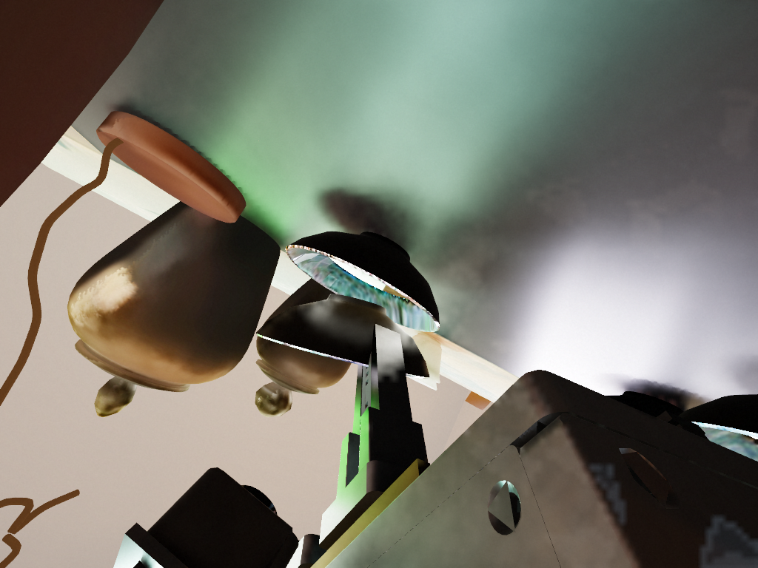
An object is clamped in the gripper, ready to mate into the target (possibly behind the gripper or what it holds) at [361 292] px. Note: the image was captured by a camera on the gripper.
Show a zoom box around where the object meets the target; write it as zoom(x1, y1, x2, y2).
zoom(220, 210, 480, 470)
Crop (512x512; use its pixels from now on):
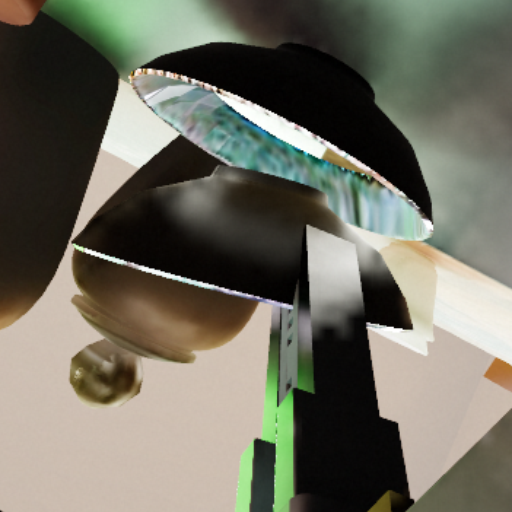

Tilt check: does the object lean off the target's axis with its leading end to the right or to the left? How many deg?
13 degrees left

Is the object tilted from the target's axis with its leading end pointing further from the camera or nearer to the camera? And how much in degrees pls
3 degrees nearer

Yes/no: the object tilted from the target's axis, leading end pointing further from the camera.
No
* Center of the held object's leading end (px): [272, 181]
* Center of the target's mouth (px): [278, 163]
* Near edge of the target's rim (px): [295, 129]
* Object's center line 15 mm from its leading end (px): [256, 239]
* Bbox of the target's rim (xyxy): [136, 76, 424, 237]
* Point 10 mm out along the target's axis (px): [259, 197]
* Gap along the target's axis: 4.8 mm
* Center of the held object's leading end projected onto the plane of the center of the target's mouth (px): [280, 165]
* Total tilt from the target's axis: 13 degrees
